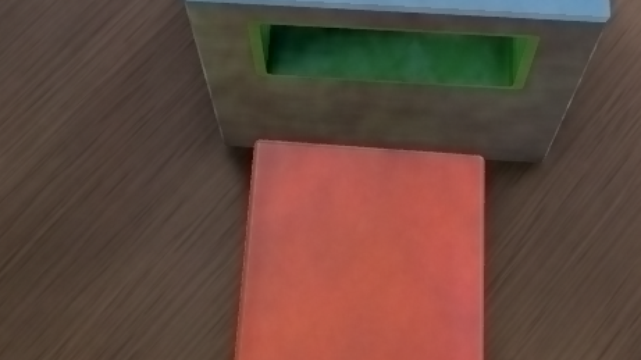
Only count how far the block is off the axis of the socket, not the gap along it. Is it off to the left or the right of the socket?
left
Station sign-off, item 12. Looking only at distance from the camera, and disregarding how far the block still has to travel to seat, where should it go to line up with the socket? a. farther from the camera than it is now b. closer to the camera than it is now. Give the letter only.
b
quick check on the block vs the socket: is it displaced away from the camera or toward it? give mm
away from the camera, 3.0 mm
